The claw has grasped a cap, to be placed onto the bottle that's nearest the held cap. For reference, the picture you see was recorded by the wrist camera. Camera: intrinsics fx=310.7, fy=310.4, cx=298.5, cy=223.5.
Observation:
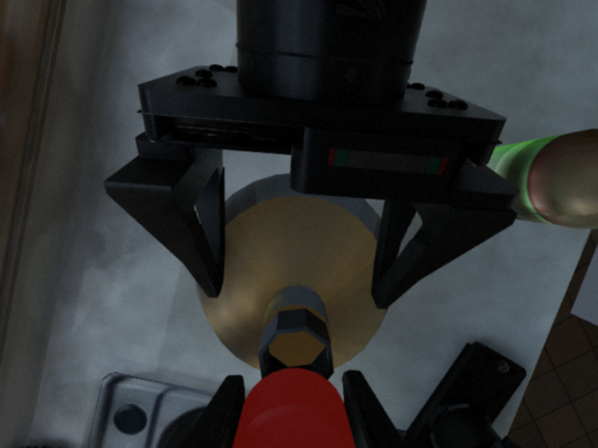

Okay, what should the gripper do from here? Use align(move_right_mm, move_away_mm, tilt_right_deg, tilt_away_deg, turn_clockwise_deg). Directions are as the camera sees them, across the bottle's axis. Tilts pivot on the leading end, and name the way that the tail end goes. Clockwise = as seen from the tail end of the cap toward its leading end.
align(0.9, -11.0, 0, 6, 0)
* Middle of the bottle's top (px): (296, 363)
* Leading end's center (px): (293, 416)
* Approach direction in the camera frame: [-0.01, -0.12, 0.99]
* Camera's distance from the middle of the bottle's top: 11.5 cm
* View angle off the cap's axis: 33°
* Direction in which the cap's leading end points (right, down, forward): [-0.02, -0.01, 1.00]
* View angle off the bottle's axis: 31°
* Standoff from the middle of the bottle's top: 11 mm
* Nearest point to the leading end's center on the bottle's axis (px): (296, 383)
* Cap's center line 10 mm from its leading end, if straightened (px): (293, 443)
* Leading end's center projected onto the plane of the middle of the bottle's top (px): (293, 393)
